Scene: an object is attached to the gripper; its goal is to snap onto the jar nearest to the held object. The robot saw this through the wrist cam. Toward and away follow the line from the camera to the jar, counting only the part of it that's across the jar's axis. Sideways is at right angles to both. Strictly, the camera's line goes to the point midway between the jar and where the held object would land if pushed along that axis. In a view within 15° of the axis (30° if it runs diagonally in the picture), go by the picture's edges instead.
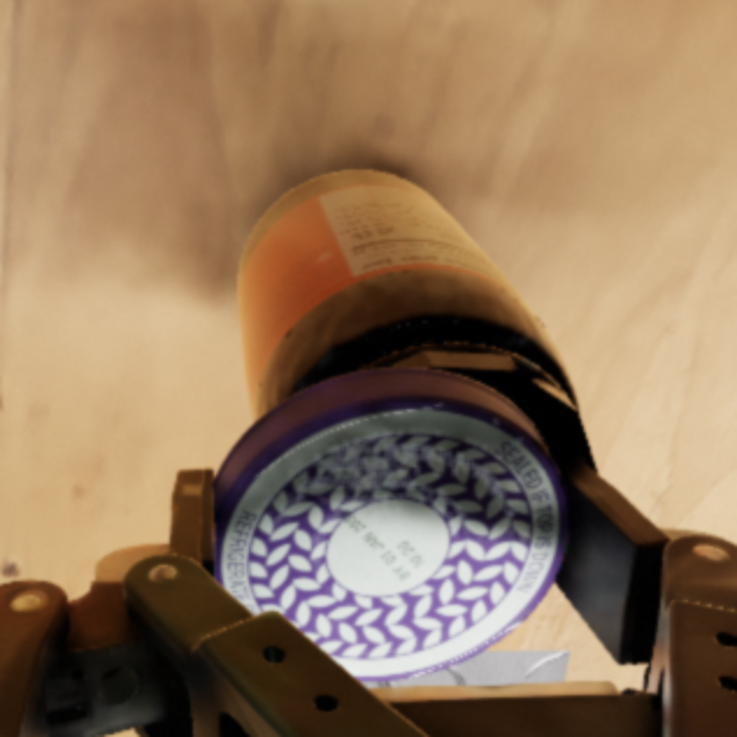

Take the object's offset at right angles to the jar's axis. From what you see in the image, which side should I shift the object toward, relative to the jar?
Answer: The right
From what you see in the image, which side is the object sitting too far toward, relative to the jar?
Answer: The left
